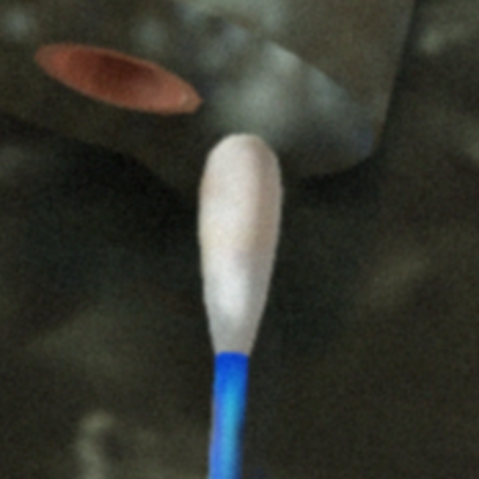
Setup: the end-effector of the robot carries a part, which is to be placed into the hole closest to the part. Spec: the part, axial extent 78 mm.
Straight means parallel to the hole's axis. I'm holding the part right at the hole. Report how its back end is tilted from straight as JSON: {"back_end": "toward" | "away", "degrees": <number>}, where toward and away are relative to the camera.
{"back_end": "toward", "degrees": 7}

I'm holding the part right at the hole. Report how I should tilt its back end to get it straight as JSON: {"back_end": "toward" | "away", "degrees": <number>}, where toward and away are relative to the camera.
{"back_end": "away", "degrees": 7}

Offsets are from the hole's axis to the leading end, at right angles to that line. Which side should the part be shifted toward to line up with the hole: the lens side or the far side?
the lens side

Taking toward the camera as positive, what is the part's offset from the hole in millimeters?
-2.4 mm

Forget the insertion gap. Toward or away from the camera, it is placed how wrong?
Too far away from the camera

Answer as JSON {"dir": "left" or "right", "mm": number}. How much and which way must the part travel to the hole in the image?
{"dir": "left", "mm": 9.9}

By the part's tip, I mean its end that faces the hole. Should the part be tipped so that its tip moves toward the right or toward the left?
Its tip should move toward the right.

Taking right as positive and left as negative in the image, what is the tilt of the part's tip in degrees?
-11°

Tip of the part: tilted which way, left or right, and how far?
11° to the left
